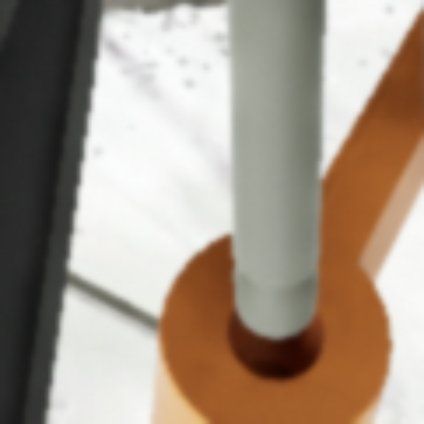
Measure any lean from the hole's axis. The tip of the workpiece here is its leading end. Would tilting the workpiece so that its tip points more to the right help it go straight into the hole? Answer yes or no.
no
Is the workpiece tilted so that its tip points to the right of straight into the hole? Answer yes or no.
yes
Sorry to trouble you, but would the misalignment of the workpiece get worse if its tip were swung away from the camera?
No
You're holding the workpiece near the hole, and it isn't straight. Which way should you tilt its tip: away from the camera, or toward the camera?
away
